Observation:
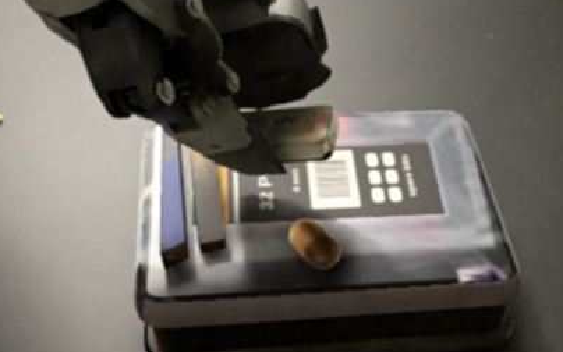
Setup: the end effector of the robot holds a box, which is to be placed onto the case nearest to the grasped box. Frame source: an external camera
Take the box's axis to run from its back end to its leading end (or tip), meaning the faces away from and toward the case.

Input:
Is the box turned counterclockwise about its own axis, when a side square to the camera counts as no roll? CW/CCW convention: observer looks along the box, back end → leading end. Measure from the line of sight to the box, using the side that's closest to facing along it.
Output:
No

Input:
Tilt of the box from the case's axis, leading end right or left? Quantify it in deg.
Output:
Right, 13.7 degrees

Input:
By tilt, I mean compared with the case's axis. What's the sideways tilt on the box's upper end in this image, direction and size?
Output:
Left, 13.7°

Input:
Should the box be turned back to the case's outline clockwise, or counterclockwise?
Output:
counterclockwise

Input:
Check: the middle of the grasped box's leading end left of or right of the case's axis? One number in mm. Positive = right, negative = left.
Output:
-20.3

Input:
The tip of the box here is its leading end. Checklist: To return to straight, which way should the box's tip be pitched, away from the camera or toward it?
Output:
The tip should be pitched 6.3° away from the camera.

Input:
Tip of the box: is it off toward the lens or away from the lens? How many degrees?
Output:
Toward the lens, 6.3°

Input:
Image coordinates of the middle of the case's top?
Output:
(324, 194)

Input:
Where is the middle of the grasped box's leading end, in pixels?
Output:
(276, 146)

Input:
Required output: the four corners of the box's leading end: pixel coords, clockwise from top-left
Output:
(223, 130), (342, 122), (332, 162), (209, 170)

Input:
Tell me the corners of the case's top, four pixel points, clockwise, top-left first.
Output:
(149, 119), (474, 107), (516, 276), (137, 301)

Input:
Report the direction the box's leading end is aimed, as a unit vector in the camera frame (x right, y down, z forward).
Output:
[0.17, 0.64, 0.75]

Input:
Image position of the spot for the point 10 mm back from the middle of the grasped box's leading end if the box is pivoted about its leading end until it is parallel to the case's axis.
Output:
(275, 129)

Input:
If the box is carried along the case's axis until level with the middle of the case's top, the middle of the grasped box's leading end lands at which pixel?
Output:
(279, 193)

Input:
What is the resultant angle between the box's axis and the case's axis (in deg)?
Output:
15.1 degrees
